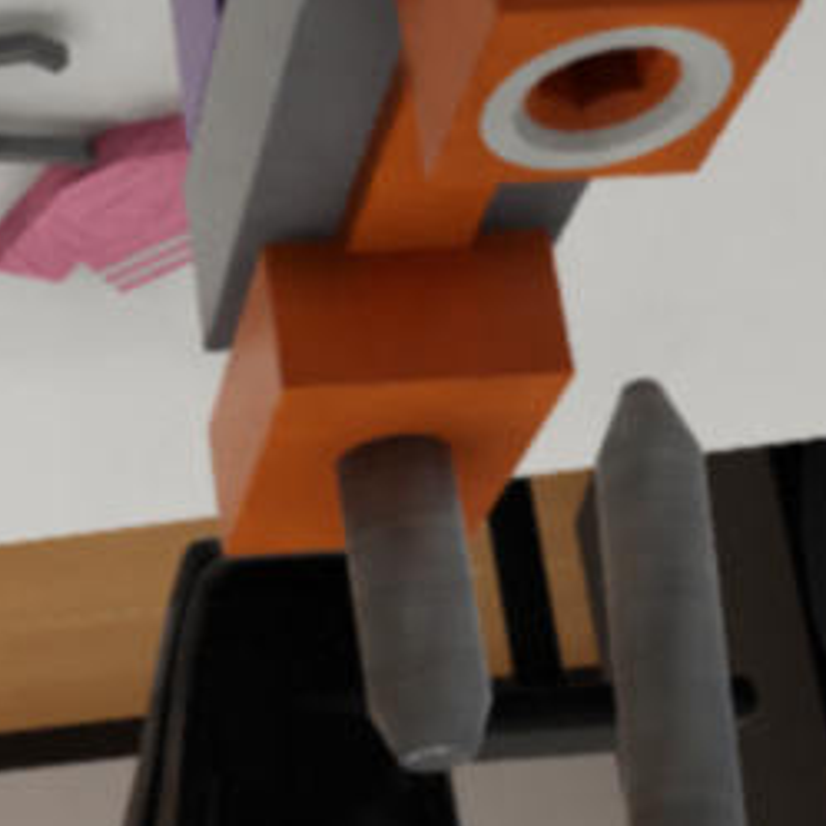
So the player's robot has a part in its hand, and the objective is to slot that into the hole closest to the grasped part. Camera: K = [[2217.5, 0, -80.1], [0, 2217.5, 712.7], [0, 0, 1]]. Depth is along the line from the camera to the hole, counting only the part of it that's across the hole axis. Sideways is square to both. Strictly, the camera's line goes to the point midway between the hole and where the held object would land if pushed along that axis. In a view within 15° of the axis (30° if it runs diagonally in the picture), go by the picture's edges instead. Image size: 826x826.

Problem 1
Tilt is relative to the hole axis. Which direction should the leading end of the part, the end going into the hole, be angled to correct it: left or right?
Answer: left

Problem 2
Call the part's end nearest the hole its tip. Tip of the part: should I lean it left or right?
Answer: Left.

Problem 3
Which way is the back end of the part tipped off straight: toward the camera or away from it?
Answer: The back end is tipped toward the camera.

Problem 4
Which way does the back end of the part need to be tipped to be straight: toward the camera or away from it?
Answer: The back end needs to be tipped away from the camera.
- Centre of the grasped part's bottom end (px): (640, 384)
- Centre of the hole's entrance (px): (604, 101)
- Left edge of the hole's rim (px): (520, 124)
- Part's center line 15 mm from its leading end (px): (664, 616)
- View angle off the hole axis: 58.6 degrees
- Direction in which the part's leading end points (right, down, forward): [0.03, -0.93, 0.38]
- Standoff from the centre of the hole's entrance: 19.0 mm
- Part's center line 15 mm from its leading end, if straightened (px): (687, 621)
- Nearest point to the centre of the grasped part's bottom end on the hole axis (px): (659, 378)
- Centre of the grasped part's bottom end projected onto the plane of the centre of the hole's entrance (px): (587, 108)
